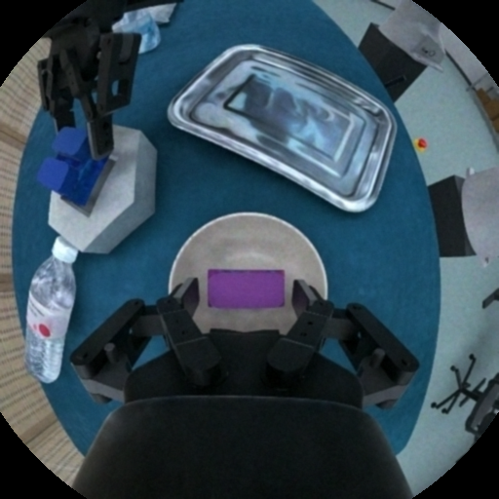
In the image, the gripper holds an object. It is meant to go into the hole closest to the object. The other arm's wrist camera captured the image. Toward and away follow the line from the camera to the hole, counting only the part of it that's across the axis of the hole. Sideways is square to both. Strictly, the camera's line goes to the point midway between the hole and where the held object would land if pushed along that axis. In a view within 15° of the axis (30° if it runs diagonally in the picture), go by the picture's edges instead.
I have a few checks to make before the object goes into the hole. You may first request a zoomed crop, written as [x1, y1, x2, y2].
[20, 110, 190, 280]
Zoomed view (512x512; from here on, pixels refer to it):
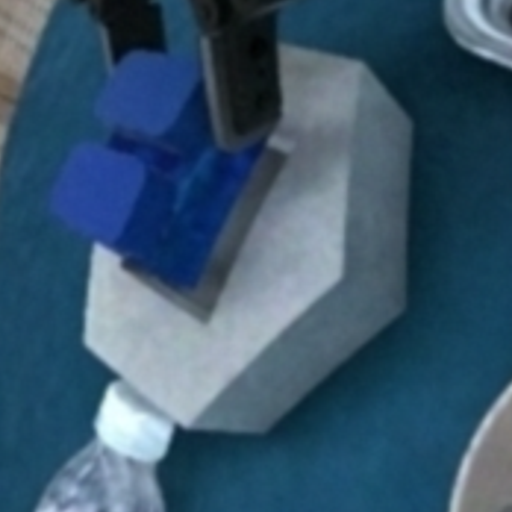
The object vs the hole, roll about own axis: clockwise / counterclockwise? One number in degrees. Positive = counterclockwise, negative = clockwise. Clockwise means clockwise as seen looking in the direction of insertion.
2
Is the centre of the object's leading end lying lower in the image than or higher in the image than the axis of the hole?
higher
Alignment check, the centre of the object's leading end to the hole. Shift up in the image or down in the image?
down
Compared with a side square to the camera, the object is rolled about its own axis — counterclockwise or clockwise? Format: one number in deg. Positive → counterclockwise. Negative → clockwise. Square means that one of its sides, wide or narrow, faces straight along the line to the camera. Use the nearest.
6
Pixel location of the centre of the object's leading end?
(188, 181)
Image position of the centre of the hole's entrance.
(196, 207)
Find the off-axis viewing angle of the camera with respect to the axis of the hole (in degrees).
51
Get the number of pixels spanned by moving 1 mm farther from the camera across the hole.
1.6
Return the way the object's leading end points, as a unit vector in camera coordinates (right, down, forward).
[-0.01, 0.07, 1.00]
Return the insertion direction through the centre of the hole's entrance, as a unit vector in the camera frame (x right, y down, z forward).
[-0.01, 0.05, 1.00]
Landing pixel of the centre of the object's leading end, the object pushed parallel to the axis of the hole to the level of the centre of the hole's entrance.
(203, 189)
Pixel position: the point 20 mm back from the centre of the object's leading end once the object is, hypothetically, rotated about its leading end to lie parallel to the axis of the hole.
(149, 159)
